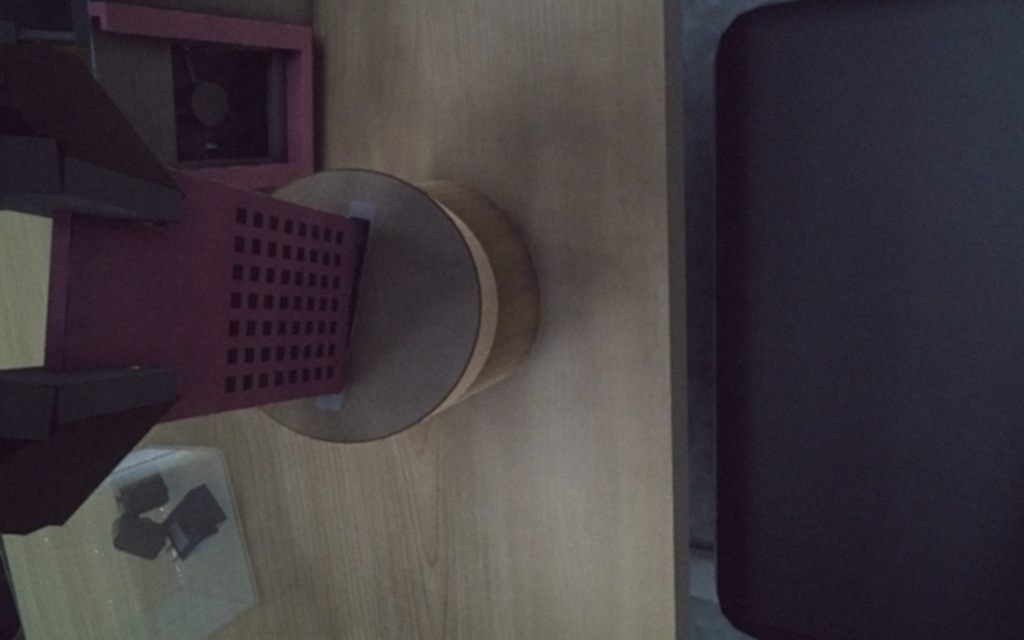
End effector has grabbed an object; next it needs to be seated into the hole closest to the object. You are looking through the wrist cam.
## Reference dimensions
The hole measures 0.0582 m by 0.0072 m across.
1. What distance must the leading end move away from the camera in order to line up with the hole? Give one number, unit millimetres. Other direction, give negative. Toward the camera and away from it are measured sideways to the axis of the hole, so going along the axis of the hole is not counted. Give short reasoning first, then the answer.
Leading end at (344, 305), hole at (345, 305)
Gap along the axis ≈ 0.8 mm
Pushed straight in, it lands at (345, 305)
Its miss has a component of 0.4 px nearer to the camera
Scale that way ≈ 2.96 px/mm
Offset = 0.4 / 2.96 = 0.1 mm
So: 0.1

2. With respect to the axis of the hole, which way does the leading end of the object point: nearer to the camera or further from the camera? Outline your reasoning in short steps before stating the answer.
Leading end at (344, 305)
50 mm back along its center line: (251, 300)
If it were straight, that would be at (280, 301)
The difference has a component of 30.5 px further from the camera
At about 3.66 px/mm, that's 30.5 / 3.66 = 8.3 mm
Its rear end leans asin(8.3 / 50) = 10° that way, so its leading end points nearer to the camera
So: Nearer

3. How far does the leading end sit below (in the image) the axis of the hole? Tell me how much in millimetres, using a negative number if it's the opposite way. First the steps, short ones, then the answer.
Leading end at (344, 305), hole at (345, 305)
Gap along the axis ≈ 0.8 mm
Pushed straight in, it lands at (345, 305)
Its miss has a component of 0.2 px toward the top of the picture
Scale that way ≈ 3.06 px/mm
Offset = 0.2 / 3.06 = 0.1 mm
So: -0.1

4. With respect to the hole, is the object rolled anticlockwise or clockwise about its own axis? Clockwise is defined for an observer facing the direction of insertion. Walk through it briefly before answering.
Across its leading end, its midline runs from (339, 389) to (350, 221)
Matched to the hole, that would run from (331, 387) to (358, 222)
So it's rolled about 6° anticlockwise
So: Anticlockwise

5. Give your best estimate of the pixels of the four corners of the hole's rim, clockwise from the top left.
(350, 216), (371, 219), (340, 395), (319, 391)

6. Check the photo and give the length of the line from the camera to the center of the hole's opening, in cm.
25.5 cm

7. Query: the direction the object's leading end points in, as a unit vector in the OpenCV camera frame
[0.28, 0.01, 0.96]
